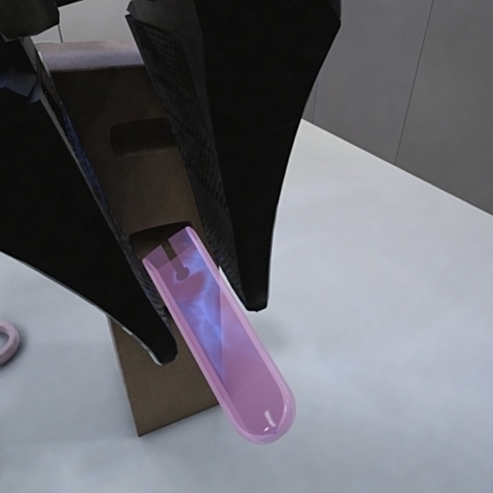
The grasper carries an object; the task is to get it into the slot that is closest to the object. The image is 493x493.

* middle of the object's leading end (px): [170, 249]
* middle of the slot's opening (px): [162, 238]
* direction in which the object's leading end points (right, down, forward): [-0.44, -0.53, 0.72]
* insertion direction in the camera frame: [-0.43, -0.52, 0.74]
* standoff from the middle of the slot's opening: 0.005 m
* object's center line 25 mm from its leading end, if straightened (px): [197, 296]
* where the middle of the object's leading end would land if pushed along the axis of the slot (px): [166, 241]
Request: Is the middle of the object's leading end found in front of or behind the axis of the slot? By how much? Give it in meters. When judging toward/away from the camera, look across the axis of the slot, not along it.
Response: behind, 0.002 m
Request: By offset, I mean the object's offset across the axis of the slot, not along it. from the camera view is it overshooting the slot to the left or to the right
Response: to the right
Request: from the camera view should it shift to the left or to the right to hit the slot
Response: to the left
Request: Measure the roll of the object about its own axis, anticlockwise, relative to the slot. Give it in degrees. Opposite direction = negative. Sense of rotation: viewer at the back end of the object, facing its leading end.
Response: +28
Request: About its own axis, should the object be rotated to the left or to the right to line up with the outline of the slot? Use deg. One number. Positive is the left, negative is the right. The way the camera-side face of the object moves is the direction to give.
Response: -28
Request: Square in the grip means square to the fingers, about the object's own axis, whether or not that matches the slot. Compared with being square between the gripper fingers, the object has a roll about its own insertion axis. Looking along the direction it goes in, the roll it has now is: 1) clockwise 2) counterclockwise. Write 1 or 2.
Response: 2
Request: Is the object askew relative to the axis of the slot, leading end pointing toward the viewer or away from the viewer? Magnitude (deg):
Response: toward, 1°
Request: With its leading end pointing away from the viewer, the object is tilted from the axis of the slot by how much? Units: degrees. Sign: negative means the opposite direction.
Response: -1
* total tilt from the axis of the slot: 1°
